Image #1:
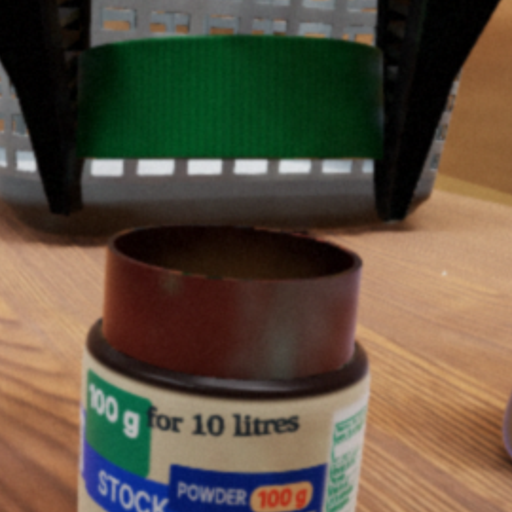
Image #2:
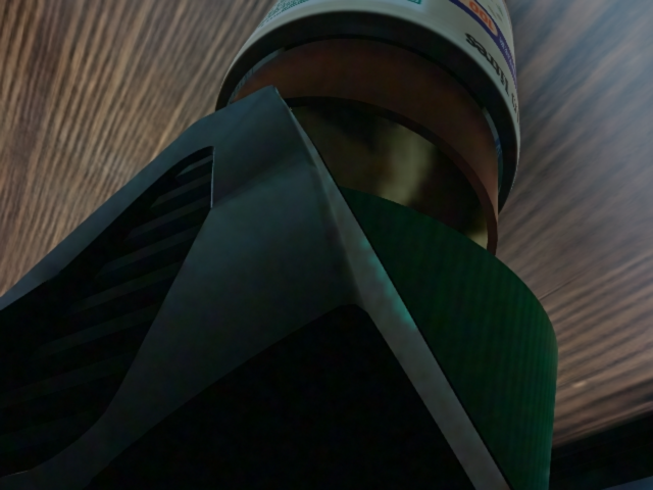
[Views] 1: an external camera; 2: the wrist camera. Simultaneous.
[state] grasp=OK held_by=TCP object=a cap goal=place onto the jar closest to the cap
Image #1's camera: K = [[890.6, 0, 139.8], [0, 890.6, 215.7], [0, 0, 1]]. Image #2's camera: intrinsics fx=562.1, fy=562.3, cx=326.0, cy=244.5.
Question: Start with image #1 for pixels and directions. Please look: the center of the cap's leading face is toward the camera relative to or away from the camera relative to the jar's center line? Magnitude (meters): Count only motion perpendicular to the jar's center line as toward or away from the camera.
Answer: toward, 0.0034 m
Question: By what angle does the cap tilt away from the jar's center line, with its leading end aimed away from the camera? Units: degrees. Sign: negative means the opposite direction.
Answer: -7
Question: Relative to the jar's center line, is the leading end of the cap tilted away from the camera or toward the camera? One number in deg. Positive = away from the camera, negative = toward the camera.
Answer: -7
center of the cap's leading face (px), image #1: (227, 159)
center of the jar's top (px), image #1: (232, 249)
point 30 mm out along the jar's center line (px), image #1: (242, 119)
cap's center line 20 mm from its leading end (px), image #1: (228, 69)
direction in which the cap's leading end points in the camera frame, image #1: [0.00, 1.00, 0.06]
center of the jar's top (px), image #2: (336, 236)
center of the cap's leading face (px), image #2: (335, 330)
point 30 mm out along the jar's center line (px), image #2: (296, 367)
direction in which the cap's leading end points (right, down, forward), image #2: [0.29, -0.75, 0.60]
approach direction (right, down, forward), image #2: [0.22, -0.69, 0.70]
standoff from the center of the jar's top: 0.0213 m
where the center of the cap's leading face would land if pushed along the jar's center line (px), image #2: (358, 242)
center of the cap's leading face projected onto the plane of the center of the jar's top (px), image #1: (220, 251)
